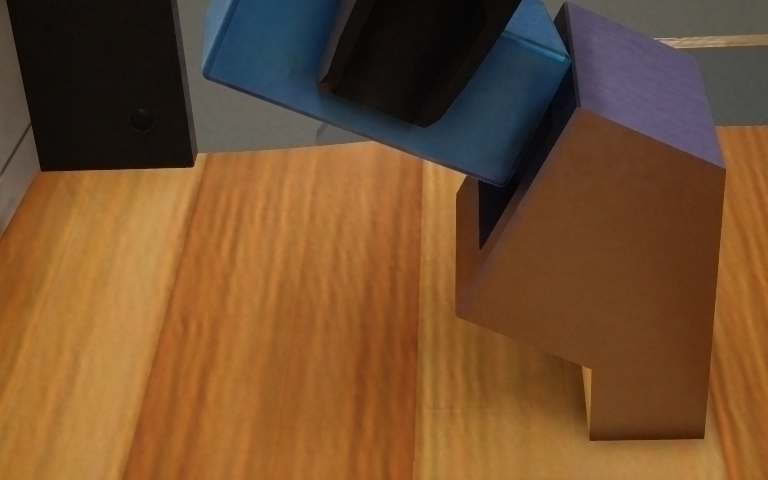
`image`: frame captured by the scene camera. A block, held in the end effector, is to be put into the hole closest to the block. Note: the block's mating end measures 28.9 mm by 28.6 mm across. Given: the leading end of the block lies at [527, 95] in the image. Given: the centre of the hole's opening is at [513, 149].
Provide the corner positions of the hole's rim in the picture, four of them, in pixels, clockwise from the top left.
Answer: [546, 49], [553, 125], [479, 252], [478, 170]

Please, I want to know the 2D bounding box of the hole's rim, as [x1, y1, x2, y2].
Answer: [478, 49, 553, 252]

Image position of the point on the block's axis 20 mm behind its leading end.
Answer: [433, 58]

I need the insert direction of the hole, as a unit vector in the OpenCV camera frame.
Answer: [0.91, 0.36, 0.19]

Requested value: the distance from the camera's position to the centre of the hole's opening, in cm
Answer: 30.4 cm

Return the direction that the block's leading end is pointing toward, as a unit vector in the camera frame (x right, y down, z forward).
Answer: [0.91, 0.32, 0.27]

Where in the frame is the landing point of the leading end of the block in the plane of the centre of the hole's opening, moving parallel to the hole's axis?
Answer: [540, 100]

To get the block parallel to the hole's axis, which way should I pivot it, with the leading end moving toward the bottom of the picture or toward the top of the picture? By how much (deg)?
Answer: 2° down

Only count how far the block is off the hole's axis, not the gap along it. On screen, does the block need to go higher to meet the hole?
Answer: No

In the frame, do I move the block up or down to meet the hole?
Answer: down

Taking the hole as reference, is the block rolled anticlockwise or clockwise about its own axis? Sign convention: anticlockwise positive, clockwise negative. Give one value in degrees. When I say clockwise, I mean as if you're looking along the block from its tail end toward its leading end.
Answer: 7

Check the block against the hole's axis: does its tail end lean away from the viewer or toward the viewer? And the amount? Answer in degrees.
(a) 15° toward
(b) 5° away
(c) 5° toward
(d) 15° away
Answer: c

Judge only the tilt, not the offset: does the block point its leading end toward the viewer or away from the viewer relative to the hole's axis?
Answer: Away

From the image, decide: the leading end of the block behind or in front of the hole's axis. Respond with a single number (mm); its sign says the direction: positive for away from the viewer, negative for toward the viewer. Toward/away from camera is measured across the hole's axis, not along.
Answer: -4.2

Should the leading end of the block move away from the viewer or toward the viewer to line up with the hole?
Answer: Away

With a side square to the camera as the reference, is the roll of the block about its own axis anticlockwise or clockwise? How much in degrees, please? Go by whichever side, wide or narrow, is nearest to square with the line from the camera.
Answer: 18° clockwise
